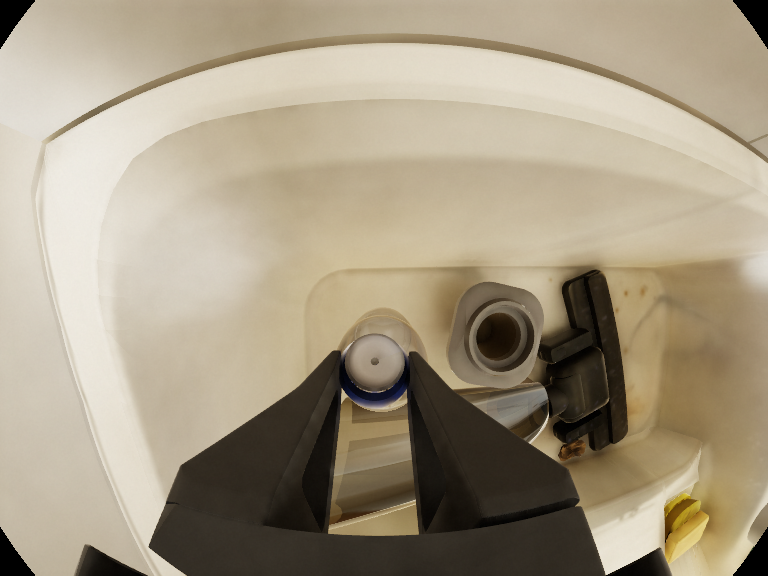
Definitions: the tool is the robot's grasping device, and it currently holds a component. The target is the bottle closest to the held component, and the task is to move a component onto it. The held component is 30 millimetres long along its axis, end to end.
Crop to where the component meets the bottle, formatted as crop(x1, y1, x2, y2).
crop(250, 300, 450, 500)
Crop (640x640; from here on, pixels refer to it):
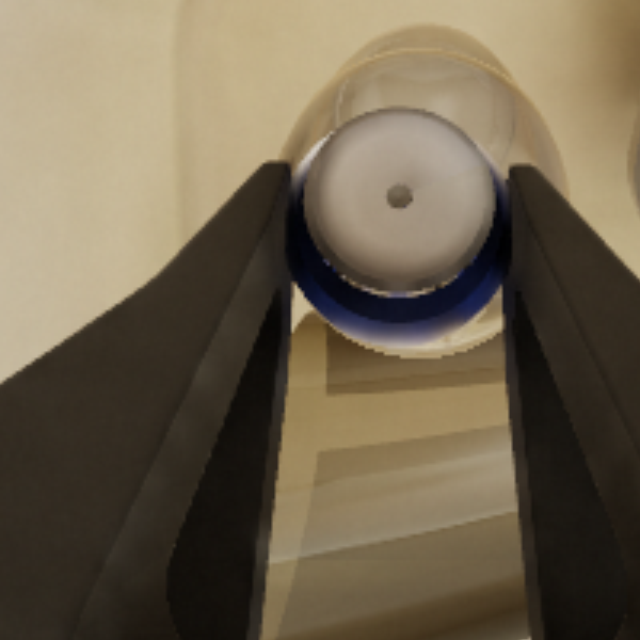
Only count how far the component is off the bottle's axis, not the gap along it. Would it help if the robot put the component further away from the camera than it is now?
Yes
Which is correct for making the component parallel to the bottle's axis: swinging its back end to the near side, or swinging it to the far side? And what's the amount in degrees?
23 degrees to the far side
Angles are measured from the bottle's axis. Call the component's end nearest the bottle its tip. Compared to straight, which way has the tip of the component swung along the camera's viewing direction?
Away from the camera
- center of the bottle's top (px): (416, 289)
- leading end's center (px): (398, 242)
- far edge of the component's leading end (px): (389, 347)
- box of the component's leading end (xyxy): [292, 140, 504, 347]
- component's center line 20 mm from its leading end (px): (398, 214)
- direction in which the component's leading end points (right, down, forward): [-0.03, 0.42, 0.91]
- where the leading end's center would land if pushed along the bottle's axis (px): (402, 213)
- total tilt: 23 degrees
